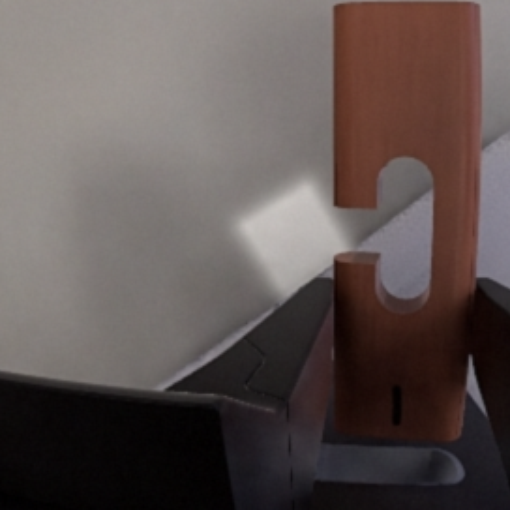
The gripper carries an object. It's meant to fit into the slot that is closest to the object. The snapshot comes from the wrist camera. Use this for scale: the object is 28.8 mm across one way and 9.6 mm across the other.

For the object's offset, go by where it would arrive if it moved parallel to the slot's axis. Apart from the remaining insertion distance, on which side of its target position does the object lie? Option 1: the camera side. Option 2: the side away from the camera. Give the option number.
2

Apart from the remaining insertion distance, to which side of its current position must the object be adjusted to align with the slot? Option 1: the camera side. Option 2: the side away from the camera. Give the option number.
1

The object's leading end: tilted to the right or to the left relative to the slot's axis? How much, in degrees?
5 degrees right

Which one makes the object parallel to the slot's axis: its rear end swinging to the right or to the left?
right

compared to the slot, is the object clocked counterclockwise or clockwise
clockwise

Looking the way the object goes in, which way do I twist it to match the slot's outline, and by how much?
Counterclockwise, 14°

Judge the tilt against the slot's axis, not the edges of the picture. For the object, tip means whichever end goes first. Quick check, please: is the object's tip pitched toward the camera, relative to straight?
No

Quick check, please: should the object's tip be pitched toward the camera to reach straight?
Yes

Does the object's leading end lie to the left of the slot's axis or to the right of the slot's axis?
right

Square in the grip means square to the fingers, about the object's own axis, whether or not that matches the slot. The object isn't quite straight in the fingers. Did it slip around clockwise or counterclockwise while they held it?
It slipped around clockwise, 11 degrees.

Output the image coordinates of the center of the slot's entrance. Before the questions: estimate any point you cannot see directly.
(382, 464)

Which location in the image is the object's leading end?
(397, 427)

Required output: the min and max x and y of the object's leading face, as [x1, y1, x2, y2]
[333, 413, 460, 442]

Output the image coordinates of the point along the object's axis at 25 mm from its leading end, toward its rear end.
(402, 325)

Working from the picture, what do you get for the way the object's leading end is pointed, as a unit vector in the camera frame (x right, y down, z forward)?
[0.00, 0.99, 0.16]

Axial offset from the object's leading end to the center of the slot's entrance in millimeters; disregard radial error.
9 mm

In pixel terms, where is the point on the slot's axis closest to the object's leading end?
(387, 431)

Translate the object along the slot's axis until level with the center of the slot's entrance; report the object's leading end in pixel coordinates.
(391, 459)
